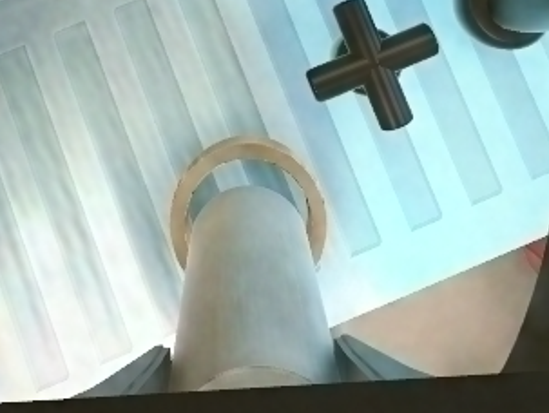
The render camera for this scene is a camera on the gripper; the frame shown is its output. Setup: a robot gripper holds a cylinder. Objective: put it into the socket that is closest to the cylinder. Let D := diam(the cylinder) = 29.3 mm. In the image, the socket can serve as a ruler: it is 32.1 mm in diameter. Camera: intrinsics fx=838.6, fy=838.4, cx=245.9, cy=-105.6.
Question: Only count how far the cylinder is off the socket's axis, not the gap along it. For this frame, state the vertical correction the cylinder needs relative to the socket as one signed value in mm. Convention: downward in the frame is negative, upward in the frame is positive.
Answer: +4 mm
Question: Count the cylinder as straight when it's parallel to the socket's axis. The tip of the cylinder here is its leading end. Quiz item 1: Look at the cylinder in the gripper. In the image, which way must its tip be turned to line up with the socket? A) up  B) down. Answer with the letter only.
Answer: B
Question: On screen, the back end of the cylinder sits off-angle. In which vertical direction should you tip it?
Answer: Up
